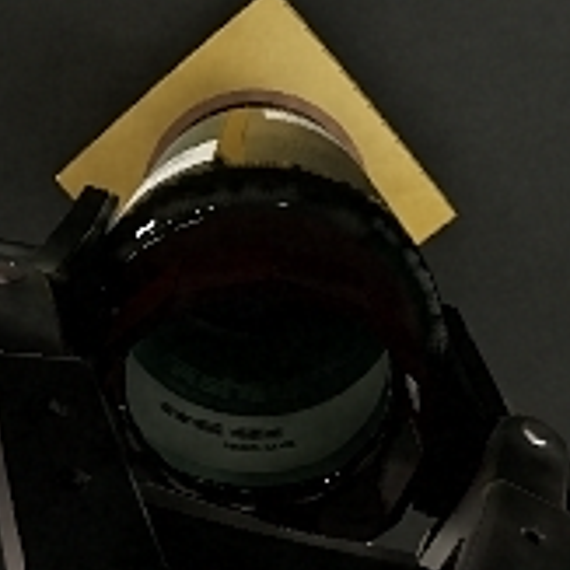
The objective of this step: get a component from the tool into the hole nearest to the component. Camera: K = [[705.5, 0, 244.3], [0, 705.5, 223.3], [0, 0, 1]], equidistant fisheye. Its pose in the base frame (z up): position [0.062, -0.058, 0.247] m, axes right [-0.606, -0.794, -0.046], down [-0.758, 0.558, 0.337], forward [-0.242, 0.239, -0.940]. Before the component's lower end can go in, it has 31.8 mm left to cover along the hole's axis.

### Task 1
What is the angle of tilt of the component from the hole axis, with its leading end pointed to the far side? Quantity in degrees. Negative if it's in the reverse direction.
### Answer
+4
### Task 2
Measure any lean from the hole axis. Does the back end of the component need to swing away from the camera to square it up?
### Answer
Yes
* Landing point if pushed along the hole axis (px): (260, 186)
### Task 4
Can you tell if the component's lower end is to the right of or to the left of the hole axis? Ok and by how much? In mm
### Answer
Right, 1 mm
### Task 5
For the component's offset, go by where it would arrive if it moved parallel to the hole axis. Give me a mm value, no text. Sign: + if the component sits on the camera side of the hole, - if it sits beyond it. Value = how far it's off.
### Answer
6
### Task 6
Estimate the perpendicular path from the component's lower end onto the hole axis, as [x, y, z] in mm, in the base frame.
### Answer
[-3.7, 4.6, 0.0]
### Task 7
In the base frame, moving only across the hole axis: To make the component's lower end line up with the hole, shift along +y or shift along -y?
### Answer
+y
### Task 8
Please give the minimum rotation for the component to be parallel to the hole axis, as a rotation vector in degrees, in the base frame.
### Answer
[-4, -2, 0]
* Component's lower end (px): (257, 218)
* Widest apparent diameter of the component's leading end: 214 px
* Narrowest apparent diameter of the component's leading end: 205 px
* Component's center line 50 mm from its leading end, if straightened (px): (250, 295)
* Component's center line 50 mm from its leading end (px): (257, 280)
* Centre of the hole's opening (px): (255, 203)
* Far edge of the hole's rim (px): (246, 295)
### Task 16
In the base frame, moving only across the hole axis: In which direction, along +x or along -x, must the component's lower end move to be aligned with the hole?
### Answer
-x
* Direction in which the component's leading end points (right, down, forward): [0.02, -0.27, 0.96]
